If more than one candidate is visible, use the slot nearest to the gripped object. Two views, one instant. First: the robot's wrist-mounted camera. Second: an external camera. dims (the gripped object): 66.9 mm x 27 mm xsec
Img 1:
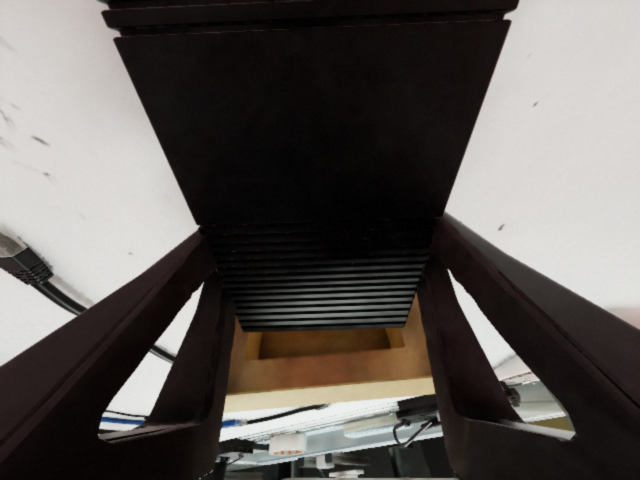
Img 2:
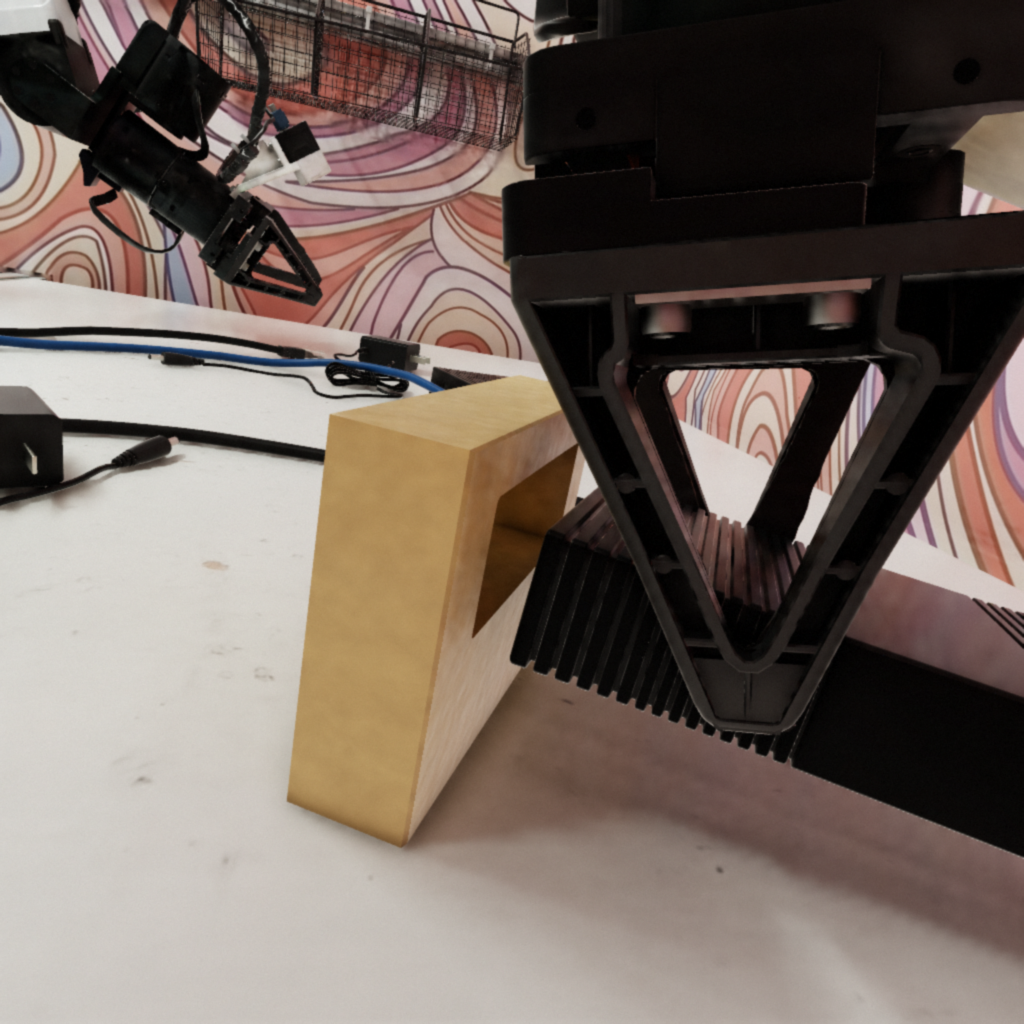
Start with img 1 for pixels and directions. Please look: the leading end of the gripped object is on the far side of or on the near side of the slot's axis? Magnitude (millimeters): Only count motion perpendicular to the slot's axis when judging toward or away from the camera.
far side, 4 mm
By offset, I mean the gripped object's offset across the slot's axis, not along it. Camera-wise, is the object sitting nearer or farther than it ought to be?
farther
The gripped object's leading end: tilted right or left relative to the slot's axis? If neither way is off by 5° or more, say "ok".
ok
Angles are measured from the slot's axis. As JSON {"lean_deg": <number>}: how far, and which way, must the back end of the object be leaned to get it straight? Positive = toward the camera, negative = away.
{"lean_deg": 3}
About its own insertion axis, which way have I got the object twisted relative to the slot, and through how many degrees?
Clockwise, through 3 degrees.
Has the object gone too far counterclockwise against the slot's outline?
No
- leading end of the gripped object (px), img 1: (322, 304)
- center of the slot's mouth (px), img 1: (323, 322)
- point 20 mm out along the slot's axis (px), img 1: (321, 297)
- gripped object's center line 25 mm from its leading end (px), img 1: (321, 264)
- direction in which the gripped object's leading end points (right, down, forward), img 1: [0.03, 0.80, 0.60]
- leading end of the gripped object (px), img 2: (563, 552)
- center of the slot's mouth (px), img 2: (534, 524)
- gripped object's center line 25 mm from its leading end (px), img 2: (672, 590)
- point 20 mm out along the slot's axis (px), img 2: (621, 548)
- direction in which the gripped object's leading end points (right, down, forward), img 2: [-0.92, -0.31, 0.23]
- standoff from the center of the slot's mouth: 8 mm
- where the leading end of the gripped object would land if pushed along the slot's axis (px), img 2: (530, 543)
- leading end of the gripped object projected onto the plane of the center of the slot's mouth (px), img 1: (323, 313)
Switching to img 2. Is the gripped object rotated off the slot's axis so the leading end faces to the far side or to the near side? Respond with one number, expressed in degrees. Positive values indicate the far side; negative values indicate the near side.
-1
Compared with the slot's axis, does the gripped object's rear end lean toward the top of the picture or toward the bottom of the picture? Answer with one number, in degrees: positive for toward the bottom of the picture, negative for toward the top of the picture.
3
